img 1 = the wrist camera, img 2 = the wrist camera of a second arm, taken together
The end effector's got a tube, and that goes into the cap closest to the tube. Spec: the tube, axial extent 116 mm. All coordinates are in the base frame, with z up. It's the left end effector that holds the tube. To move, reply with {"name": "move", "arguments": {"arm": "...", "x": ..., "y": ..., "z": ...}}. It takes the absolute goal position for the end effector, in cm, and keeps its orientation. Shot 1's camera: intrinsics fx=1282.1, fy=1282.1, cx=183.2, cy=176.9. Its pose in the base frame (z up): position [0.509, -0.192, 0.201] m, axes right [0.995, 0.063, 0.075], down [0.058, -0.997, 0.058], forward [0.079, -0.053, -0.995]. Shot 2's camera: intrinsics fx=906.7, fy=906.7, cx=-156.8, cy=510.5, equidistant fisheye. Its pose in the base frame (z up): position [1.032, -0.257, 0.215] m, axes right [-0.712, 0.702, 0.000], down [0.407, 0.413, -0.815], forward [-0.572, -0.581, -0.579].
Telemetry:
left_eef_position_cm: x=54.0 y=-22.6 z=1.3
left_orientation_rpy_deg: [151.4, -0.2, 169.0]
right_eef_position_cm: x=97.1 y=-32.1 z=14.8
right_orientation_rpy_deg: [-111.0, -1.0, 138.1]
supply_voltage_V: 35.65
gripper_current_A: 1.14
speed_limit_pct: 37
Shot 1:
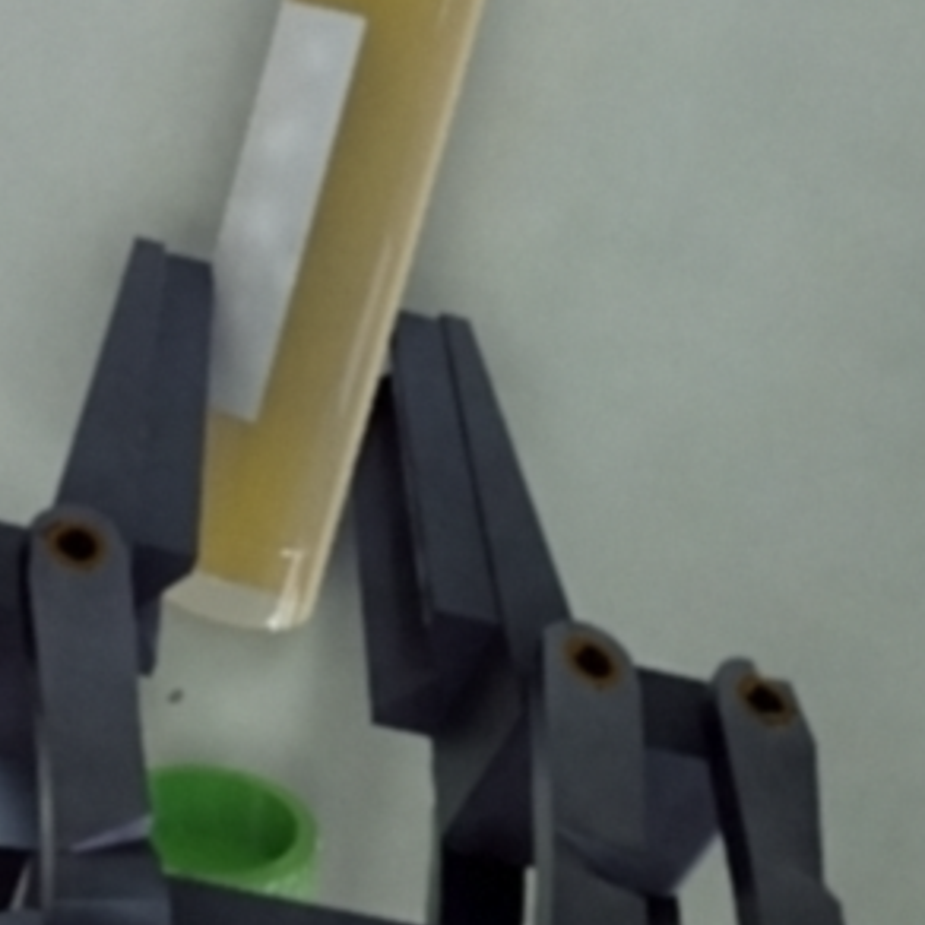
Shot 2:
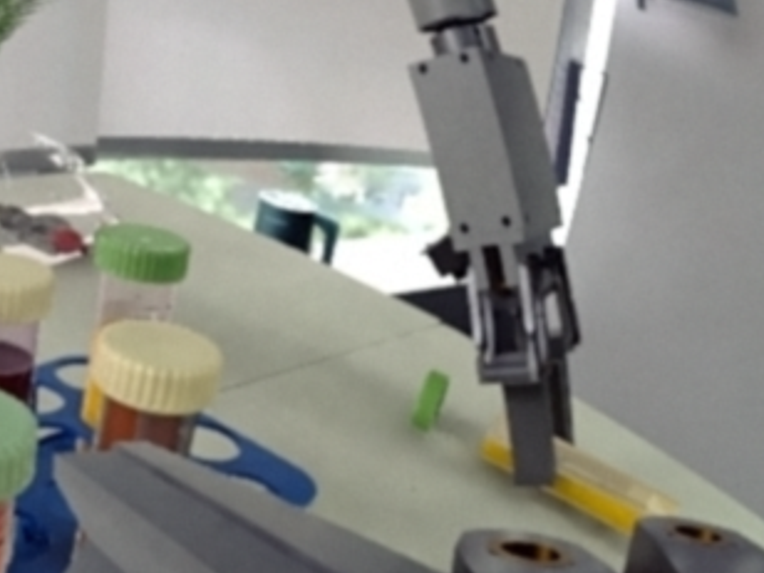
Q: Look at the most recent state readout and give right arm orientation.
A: [-111.0, -1.0, 138.1]
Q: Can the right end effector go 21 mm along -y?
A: {"name": "move", "arguments": {"arm": "right", "x": 97.1, "y": -34.2, "z": 14.8}}
